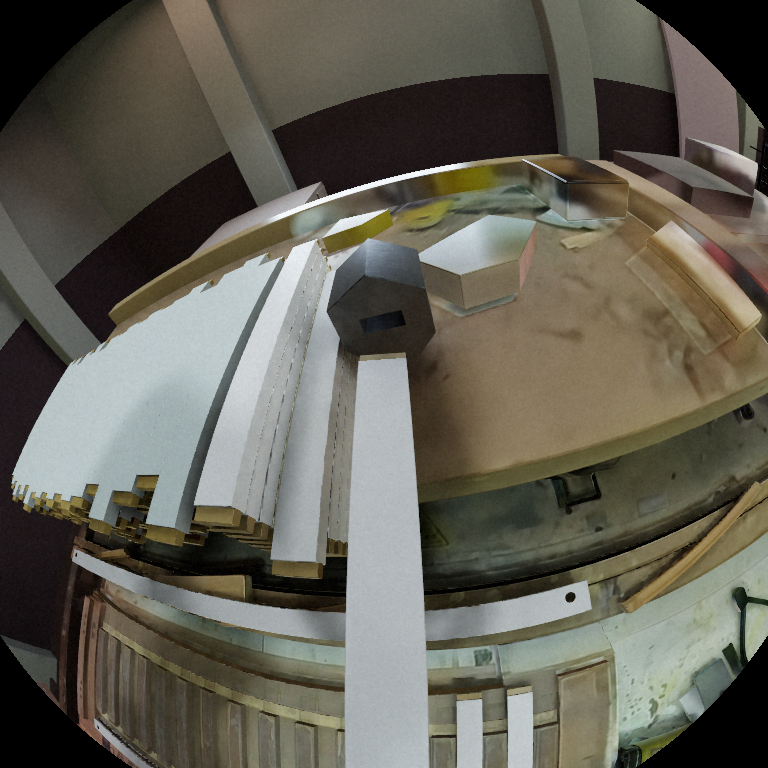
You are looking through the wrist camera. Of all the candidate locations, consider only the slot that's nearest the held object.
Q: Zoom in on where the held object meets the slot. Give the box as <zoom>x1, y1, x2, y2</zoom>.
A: <zoom>250, 240, 500, 490</zoom>
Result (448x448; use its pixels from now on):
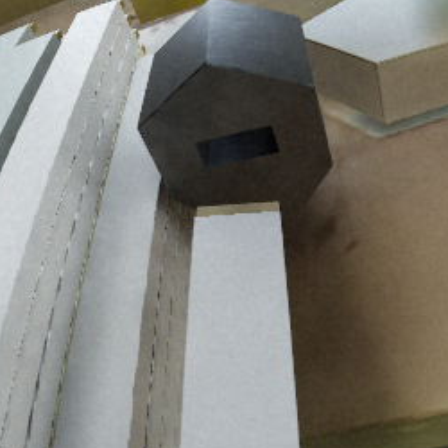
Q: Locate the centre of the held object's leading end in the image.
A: [238, 210]
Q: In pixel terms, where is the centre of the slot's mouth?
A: [237, 147]
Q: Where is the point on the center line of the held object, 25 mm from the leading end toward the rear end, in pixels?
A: [238, 277]
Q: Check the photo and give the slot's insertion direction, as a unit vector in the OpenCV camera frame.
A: [-0.01, -0.76, 0.65]
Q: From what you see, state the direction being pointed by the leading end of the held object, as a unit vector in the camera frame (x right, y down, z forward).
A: [-0.01, -0.72, 0.70]
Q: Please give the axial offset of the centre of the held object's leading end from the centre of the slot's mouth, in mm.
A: 27.6 mm
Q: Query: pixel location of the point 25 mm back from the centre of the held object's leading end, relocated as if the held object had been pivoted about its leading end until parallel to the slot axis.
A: [238, 281]
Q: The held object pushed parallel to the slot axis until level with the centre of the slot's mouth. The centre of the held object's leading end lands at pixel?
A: [237, 148]
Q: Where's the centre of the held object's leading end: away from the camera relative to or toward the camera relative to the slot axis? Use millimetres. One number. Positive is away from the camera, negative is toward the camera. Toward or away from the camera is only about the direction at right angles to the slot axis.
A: 0.2
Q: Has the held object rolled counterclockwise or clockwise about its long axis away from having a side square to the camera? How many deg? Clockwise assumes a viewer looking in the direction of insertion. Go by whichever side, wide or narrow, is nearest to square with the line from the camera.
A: counterclockwise, 4°
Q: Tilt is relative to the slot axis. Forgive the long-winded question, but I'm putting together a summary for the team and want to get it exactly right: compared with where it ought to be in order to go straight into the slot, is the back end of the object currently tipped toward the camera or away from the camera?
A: Toward
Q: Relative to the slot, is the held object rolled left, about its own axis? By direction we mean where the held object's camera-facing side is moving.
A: no
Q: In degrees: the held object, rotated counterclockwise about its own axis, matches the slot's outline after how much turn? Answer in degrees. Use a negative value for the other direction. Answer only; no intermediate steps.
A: 11
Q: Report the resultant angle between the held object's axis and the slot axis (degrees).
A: 3°
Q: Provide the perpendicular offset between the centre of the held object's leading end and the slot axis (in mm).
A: 0.2 mm
